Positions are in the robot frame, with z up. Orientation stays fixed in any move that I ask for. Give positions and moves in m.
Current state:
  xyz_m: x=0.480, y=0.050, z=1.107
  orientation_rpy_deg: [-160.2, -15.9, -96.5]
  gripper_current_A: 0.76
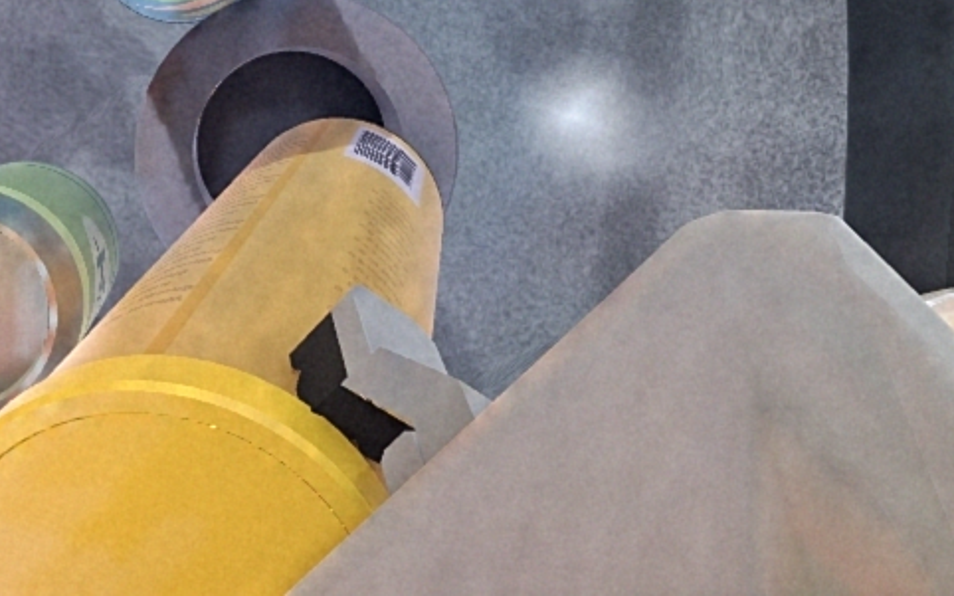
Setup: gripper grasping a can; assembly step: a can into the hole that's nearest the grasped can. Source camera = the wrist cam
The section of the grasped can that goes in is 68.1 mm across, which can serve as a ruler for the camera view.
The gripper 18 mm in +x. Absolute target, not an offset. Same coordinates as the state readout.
x=0.498, y=0.050, z=1.107
